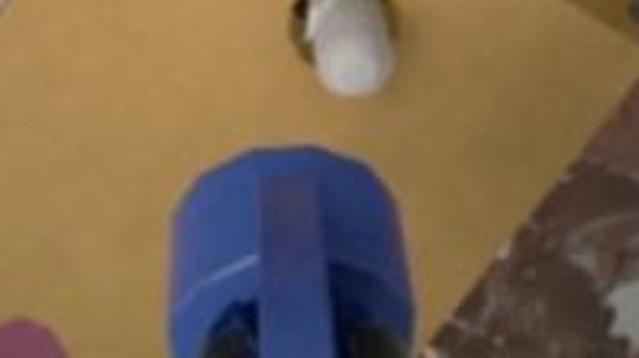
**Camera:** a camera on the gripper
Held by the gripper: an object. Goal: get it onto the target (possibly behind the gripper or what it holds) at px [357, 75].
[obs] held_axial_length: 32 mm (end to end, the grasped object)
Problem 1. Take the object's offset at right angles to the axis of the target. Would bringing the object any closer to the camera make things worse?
Yes

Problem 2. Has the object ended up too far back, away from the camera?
No

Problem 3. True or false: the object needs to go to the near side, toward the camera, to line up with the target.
False

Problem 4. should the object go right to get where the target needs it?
yes

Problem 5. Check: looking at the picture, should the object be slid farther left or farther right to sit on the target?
Farther right

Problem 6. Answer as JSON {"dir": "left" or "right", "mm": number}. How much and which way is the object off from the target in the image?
{"dir": "left", "mm": 9.2}

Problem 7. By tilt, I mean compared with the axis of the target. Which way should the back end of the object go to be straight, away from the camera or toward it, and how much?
Toward the camera, 12 degrees.

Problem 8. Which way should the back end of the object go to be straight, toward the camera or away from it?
Toward the camera, by 12°.

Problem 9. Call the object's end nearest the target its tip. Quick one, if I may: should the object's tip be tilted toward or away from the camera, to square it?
Away
